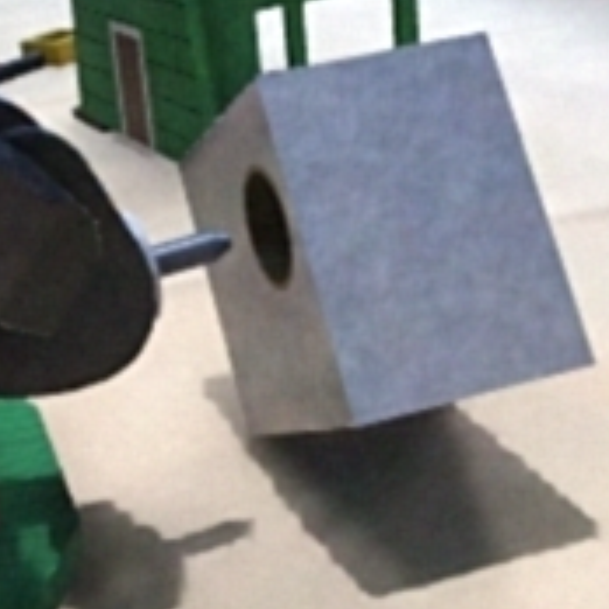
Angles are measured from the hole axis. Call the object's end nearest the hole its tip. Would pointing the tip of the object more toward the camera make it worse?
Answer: No
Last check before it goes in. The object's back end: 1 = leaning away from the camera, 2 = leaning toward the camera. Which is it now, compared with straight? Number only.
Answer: 2
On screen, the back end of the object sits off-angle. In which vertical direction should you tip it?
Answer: Up
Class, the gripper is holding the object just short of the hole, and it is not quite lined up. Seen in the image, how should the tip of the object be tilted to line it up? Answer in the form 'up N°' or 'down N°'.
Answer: down 3.3°
